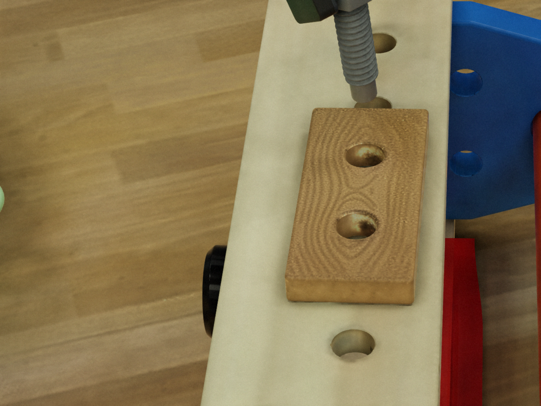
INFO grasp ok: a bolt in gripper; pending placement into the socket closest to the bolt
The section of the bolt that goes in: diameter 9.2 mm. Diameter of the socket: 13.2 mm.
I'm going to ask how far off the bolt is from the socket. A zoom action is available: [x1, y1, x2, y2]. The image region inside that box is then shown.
[250, 0, 500, 250]
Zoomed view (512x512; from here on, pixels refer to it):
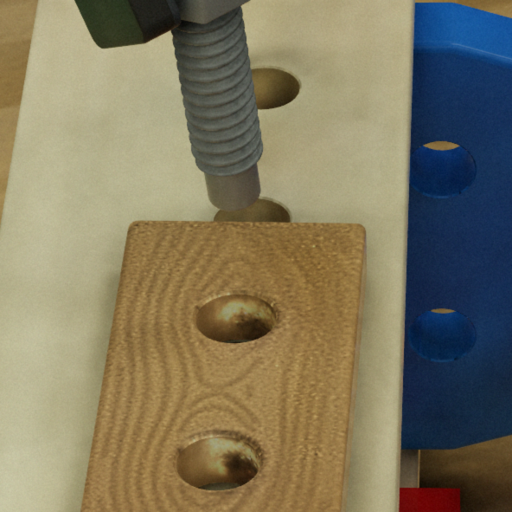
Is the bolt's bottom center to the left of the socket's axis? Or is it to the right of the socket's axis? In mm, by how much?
1 mm right
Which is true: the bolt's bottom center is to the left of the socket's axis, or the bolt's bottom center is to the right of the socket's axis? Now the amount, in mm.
1 mm right
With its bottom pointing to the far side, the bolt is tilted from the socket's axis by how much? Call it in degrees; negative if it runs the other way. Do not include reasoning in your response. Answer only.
+5
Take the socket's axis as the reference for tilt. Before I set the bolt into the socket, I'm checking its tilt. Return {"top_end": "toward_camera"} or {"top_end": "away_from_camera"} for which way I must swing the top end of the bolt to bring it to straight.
{"top_end": "away_from_camera"}
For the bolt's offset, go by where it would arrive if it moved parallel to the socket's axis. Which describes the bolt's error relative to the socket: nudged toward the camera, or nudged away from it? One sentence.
It's nudged toward the camera.
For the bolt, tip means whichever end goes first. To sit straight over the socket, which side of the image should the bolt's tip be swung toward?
Left
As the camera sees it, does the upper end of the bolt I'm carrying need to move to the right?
Yes
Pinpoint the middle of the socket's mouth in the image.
(235, 316)
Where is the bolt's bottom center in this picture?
(234, 195)
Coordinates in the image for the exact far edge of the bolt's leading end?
(233, 177)
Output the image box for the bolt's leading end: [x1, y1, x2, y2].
[208, 177, 261, 213]
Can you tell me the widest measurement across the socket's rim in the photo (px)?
81
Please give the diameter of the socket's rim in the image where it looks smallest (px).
49
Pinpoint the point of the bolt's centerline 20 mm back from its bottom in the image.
(219, 98)
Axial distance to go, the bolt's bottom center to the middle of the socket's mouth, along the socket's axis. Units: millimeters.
26 mm
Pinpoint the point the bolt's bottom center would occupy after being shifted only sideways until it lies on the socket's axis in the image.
(229, 188)
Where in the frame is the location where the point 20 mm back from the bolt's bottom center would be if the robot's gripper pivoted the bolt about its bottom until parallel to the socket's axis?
(229, 90)
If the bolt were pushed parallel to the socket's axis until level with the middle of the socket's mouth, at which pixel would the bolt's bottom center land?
(241, 323)
